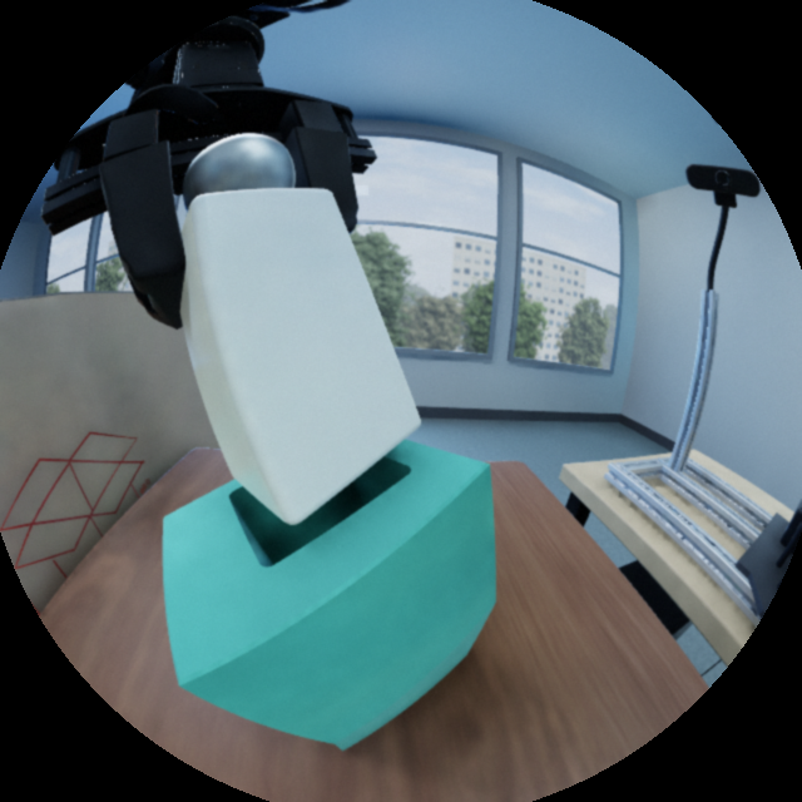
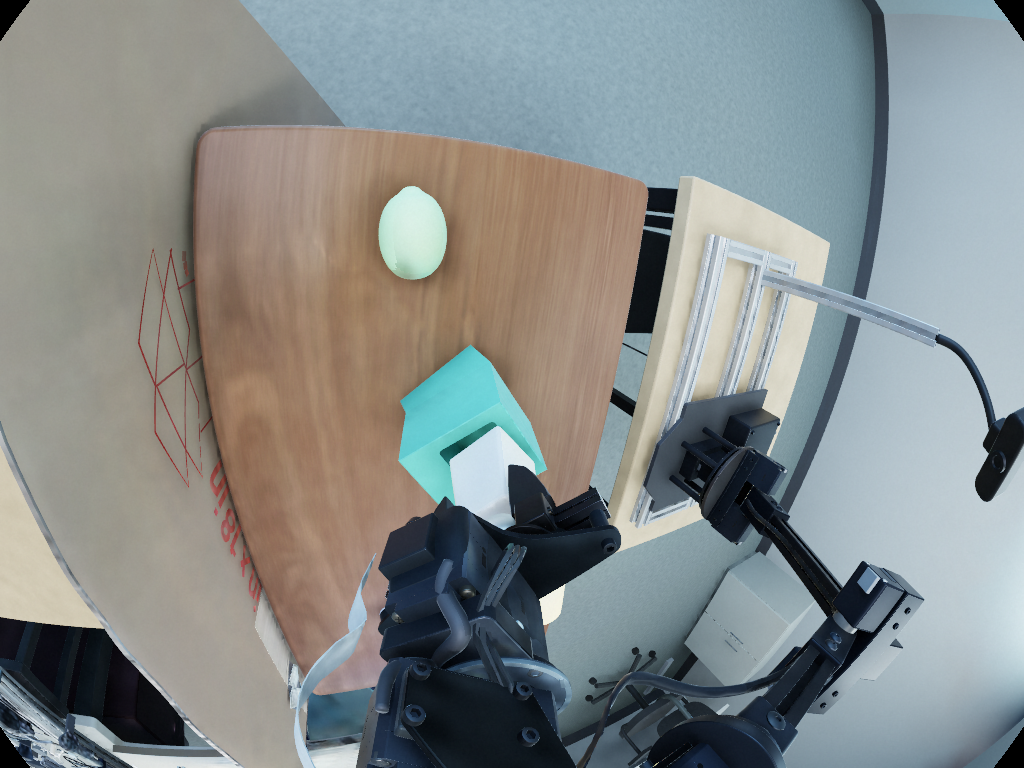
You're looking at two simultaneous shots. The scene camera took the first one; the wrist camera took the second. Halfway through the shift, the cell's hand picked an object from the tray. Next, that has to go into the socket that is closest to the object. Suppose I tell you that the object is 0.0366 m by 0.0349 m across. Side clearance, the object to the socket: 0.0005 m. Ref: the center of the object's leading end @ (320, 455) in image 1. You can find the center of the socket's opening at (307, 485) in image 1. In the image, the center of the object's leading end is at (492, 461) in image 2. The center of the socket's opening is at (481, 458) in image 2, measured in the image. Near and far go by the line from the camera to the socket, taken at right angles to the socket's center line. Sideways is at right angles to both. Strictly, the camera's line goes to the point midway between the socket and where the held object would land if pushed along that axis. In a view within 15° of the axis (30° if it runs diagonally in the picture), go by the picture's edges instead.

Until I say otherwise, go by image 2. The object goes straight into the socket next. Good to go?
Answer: No. Tilt the object's rear end 2° right, pivoting on its leading end. Turn it 8° clockwise, as seen from its rear end. Move the object 5.6 mm left and 0.6 mm away from the camera. Then push it straight in.
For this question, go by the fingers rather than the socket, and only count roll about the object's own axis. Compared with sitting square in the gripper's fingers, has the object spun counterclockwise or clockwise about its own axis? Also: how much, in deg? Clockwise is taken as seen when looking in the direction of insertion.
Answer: 9° counterclockwise
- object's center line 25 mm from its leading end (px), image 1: (279, 352)
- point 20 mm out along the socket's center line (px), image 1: (275, 409)
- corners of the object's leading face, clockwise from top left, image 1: (233, 478), (335, 415), (426, 424), (294, 532)
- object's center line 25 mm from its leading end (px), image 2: (495, 488)
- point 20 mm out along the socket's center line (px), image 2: (484, 478)
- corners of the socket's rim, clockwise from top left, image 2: (437, 452), (493, 420), (524, 463), (471, 491)
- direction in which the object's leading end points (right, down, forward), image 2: [-0.10, -0.41, 0.91]
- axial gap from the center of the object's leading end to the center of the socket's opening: 6.2 mm
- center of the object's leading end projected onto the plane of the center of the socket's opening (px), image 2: (491, 455)
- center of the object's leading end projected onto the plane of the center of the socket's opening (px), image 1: (329, 477)
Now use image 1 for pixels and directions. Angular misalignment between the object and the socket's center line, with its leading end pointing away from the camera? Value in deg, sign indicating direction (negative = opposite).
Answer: -1
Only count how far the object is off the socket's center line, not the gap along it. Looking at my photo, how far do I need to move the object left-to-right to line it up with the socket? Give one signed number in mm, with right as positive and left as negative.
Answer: -5.6 mm
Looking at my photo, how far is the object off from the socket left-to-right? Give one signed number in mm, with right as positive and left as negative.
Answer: +5.6 mm
